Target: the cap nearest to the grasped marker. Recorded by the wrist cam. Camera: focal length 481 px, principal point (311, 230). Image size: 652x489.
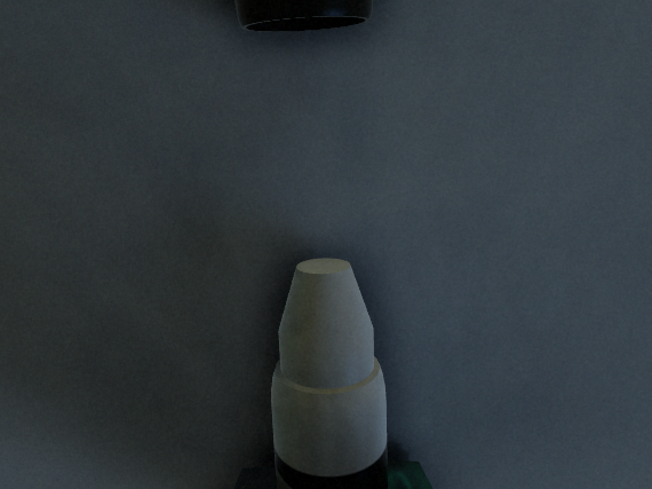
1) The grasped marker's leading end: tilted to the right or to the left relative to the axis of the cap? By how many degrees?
right, 1 degree
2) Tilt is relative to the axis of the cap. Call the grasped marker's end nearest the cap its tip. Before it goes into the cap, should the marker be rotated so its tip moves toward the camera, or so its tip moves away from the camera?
It should be rotated so its tip moves toward the camera.
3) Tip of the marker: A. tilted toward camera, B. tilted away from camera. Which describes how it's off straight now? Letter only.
B
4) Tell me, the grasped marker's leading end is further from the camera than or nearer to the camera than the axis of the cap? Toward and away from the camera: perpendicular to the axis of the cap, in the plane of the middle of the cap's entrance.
further
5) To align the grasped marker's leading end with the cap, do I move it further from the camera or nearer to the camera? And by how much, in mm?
nearer, 2.2 mm
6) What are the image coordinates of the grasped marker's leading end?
(323, 265)
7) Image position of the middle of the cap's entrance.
(305, 24)
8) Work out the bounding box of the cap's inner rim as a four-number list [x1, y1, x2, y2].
[245, 16, 365, 31]
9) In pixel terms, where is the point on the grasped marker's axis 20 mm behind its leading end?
(328, 388)
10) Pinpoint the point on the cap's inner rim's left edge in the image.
(246, 28)
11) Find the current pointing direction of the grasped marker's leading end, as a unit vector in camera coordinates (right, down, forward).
[-0.04, -0.98, -0.21]
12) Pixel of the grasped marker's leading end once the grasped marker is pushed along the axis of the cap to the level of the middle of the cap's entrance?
(309, 26)
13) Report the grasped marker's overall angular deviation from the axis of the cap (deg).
5 degrees
